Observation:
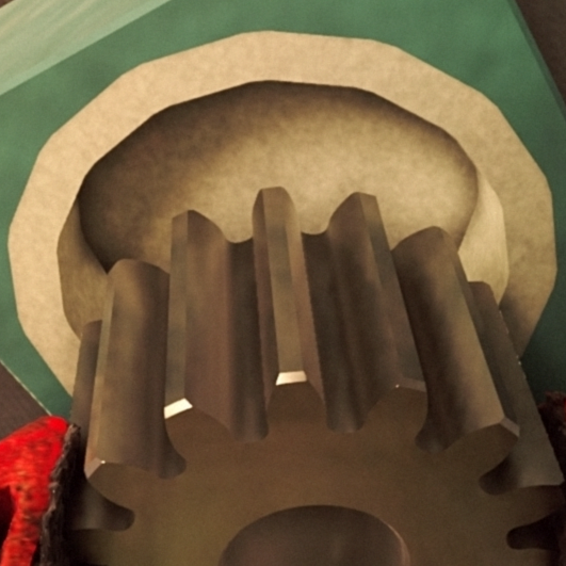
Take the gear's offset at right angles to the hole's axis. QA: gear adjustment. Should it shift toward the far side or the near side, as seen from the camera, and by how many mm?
Near side, 5.9 mm
